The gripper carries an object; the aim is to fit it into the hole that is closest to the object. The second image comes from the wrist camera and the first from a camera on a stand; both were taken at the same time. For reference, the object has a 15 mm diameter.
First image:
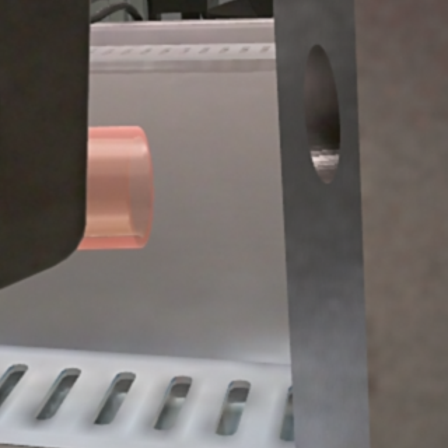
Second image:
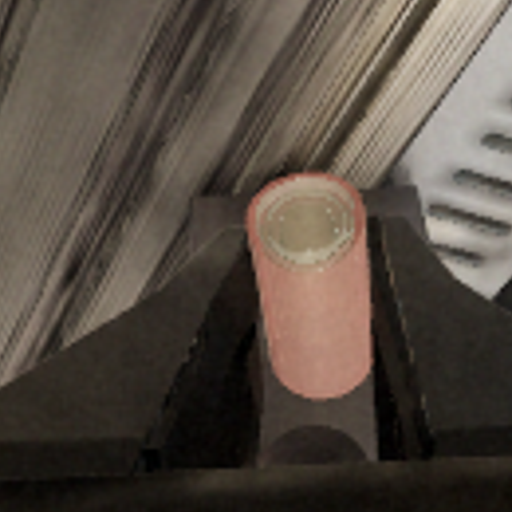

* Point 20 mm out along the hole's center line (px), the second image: (326, 405)
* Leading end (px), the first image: (139, 187)
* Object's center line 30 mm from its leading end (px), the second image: (308, 240)
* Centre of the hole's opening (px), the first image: (320, 114)
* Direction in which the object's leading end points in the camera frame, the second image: [0.04, 0.63, 0.78]
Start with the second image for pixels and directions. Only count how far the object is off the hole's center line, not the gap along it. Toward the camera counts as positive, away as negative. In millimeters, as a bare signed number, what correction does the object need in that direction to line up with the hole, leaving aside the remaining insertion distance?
7.0
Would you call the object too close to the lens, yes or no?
No
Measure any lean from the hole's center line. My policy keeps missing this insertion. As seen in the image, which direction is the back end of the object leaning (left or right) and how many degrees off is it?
Left, 7 degrees
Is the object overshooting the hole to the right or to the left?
left
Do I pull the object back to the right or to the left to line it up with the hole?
right
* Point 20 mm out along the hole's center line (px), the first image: (159, 127)
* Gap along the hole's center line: 22.9 mm
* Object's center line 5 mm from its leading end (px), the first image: (99, 188)
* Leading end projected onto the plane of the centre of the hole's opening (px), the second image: (311, 433)
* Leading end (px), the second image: (322, 351)
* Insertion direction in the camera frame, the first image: [0.99, -0.08, 0.07]
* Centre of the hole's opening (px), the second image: (316, 475)
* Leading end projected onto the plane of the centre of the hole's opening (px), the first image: (323, 171)
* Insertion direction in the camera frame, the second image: [-0.09, 0.71, 0.70]
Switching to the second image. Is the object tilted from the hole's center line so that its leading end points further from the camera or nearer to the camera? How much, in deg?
Further, 7 degrees
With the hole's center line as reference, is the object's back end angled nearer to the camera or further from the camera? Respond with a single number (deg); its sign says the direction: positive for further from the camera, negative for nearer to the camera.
-7
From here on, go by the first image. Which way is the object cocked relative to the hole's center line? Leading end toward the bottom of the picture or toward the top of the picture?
Down
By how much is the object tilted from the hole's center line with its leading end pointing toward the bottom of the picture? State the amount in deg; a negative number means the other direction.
4
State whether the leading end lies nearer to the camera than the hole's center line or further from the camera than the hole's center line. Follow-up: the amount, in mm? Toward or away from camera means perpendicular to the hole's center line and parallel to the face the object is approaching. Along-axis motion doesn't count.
Further, 1.4 mm
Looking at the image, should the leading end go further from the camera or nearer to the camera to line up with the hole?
Nearer
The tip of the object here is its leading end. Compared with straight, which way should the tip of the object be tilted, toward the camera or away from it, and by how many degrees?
Toward the camera, 9°
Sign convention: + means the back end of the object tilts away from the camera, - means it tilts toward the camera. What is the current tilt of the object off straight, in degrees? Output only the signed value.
-9
